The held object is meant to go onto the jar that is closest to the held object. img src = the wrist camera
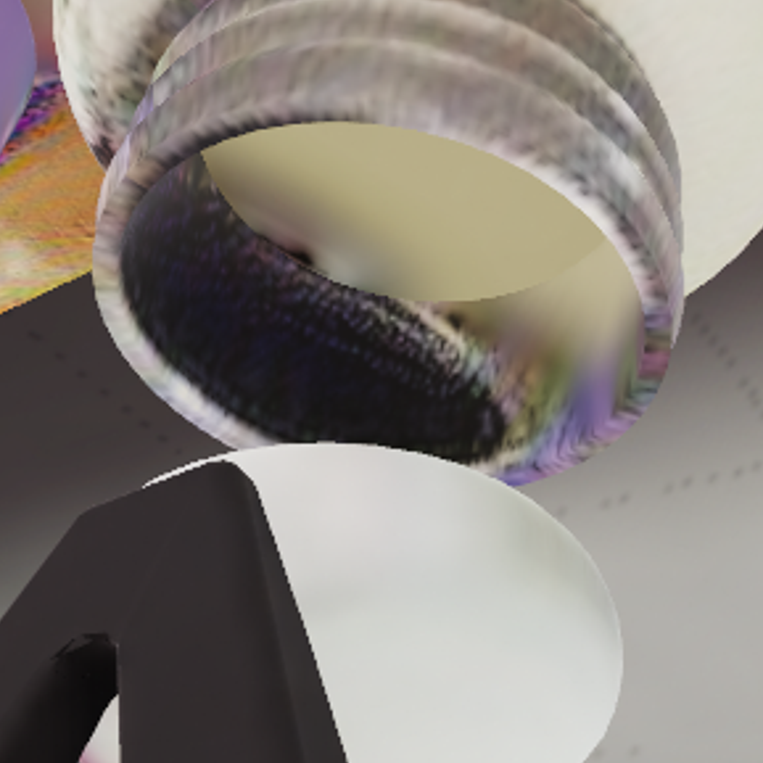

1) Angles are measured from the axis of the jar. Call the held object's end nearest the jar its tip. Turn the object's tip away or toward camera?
toward
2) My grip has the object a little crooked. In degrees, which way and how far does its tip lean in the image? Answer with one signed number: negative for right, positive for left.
8°
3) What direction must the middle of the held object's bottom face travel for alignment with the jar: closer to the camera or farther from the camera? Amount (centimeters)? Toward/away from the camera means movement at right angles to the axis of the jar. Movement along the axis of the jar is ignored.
Closer, 2.60 cm
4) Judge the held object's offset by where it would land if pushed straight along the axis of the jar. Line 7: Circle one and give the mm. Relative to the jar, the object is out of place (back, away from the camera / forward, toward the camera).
Back, away from the camera, 26.0 mm
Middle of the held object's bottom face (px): (334, 593)
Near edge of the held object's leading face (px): (363, 431)
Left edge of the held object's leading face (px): (84, 571)
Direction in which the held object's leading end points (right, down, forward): [0.00, -0.68, 0.73]
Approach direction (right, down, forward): [0.15, -0.74, 0.66]
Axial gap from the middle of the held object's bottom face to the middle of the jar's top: 1.01 cm
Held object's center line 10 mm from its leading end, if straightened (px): (313, 696)
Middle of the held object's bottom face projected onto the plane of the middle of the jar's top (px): (352, 501)
